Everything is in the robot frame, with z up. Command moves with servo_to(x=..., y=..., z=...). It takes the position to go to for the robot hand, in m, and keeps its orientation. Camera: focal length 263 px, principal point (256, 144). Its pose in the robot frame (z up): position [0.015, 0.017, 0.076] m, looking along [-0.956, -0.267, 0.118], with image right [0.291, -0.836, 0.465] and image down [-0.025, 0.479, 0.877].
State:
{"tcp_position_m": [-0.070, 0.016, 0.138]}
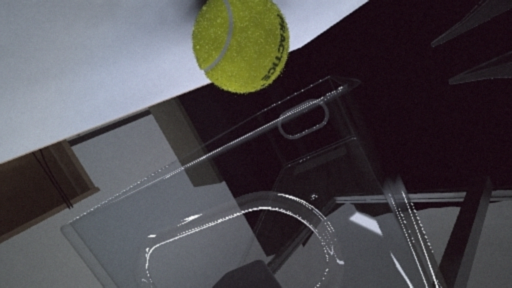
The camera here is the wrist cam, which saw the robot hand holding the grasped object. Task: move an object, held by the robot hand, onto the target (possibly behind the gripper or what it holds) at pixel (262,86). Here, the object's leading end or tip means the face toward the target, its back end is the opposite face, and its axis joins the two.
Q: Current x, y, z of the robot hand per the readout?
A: [-0.070, 0.016, 0.138]

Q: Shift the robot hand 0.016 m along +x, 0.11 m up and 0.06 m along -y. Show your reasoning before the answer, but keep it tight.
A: Now at [-0.070, 0.016, 0.138]
Move by [0.016, -0.060, 0.110]
x: -0.070 + 0.016 = -0.054
y: 0.016 - 0.060 = -0.044
z: 0.138 + 0.110 = 0.248
Answer: servo_to(x=-0.054, y=-0.044, z=0.248)
